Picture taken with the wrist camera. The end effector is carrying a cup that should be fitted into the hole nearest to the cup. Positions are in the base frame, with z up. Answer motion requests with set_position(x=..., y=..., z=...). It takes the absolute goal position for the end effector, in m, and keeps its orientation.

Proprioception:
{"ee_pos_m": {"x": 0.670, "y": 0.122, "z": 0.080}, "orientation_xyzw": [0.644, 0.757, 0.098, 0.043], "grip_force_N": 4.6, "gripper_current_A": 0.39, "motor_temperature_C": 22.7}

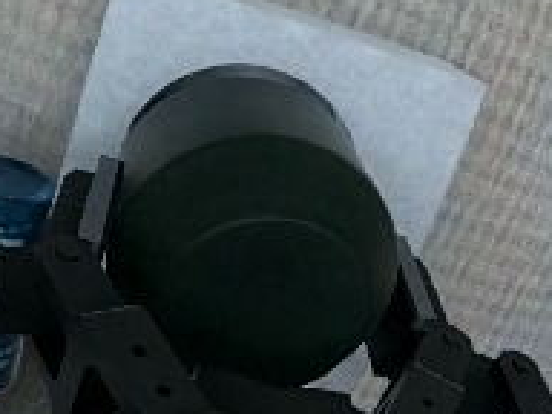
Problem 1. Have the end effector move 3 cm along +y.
set_position(x=0.670, y=0.152, z=0.080)
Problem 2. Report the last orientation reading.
[0.644, 0.757, 0.098, 0.043]
